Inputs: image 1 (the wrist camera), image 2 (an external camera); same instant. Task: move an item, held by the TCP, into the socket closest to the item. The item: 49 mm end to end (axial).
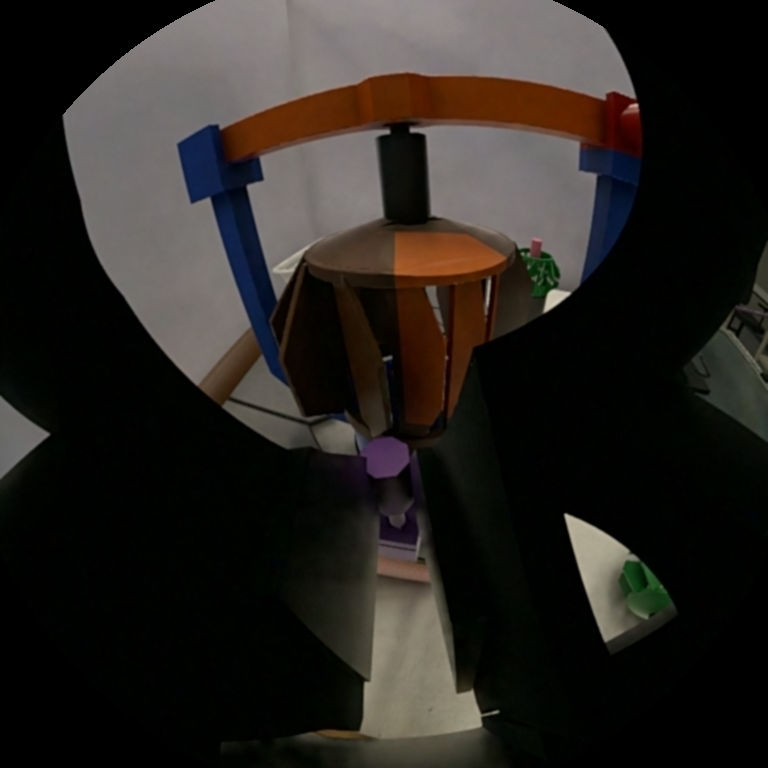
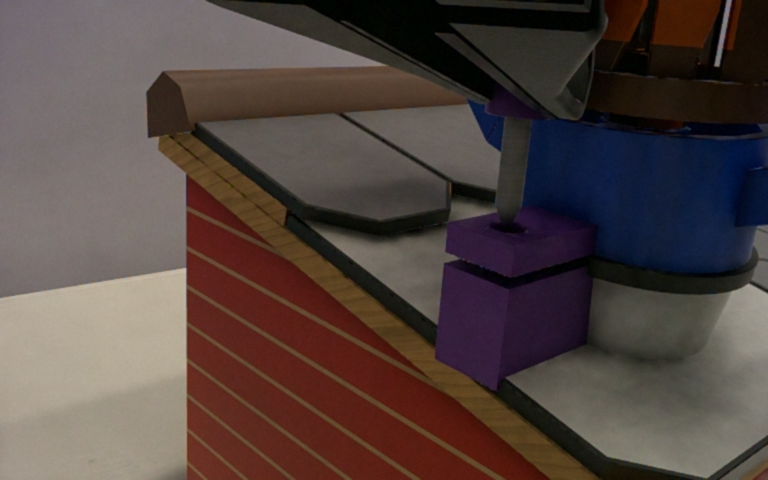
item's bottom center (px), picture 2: (506, 222)
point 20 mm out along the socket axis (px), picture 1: (394, 501)
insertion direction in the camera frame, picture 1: [0.09, 0.73, 0.67]
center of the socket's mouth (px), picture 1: (397, 520)
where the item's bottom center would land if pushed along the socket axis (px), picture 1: (398, 525)
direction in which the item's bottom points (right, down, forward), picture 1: [0.12, 0.77, 0.63]
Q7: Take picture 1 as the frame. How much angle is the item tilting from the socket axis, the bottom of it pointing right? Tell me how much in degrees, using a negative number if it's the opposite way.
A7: 1
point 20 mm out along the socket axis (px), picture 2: (518, 140)
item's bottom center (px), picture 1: (398, 523)
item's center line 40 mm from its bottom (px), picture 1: (387, 473)
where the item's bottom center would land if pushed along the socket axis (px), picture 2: (505, 229)
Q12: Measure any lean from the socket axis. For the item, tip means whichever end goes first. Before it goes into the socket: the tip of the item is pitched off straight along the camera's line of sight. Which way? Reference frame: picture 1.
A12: Toward the lens
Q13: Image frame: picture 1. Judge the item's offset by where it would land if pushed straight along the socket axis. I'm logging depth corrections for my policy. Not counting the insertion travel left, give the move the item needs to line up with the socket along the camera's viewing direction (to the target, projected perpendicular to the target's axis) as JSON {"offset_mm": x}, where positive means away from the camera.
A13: {"offset_mm": 2.4}
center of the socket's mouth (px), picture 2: (508, 226)
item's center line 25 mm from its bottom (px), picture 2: (519, 111)
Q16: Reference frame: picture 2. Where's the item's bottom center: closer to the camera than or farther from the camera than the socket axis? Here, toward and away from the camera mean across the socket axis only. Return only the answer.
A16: closer
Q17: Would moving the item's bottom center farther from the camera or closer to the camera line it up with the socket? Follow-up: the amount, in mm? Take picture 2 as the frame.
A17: farther, 2.3 mm
